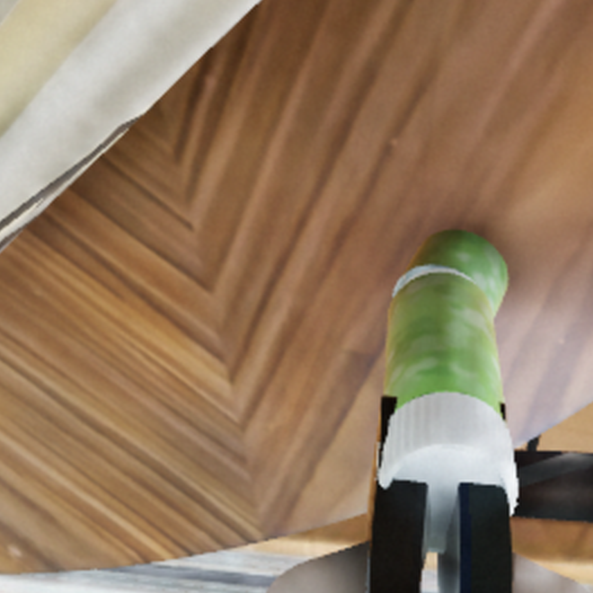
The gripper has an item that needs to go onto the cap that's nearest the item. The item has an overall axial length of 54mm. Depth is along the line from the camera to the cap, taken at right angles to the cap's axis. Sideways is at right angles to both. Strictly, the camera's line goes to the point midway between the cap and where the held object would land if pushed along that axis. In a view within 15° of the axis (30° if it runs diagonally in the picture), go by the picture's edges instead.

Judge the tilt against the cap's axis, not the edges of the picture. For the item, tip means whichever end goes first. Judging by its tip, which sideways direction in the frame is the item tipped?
Left
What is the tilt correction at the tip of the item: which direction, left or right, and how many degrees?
Right, 13.1°
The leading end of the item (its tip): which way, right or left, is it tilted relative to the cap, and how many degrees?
Left, 13.1°
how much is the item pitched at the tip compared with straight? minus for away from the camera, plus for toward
-13.1°
